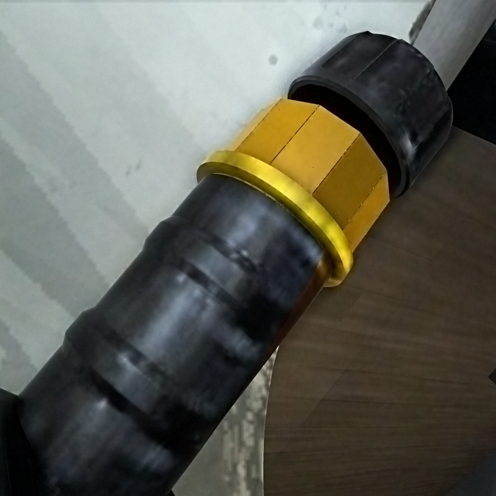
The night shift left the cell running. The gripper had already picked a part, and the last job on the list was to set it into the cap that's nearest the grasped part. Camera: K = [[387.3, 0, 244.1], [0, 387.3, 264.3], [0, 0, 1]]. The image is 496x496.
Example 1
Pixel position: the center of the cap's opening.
(342, 144)
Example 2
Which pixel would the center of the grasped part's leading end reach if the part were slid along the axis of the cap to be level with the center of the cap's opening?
(356, 126)
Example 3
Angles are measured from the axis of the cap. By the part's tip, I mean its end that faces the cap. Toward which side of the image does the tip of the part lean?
Left
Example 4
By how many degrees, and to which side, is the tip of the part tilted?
5° to the left
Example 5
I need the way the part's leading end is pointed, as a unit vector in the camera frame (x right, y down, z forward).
[0.61, -0.76, 0.23]
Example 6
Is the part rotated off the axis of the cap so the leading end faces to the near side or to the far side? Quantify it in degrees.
11° to the far side
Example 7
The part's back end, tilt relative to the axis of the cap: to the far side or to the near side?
near side
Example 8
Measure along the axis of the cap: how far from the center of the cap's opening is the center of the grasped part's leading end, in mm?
16.6 mm
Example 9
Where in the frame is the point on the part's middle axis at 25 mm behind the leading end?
(268, 227)
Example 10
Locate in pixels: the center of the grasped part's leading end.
(318, 165)
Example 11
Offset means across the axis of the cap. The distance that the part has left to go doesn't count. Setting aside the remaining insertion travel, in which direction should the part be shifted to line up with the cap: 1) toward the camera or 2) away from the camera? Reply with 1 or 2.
2
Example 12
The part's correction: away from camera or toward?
Away from the camera.
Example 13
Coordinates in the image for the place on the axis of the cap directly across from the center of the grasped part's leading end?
(308, 179)
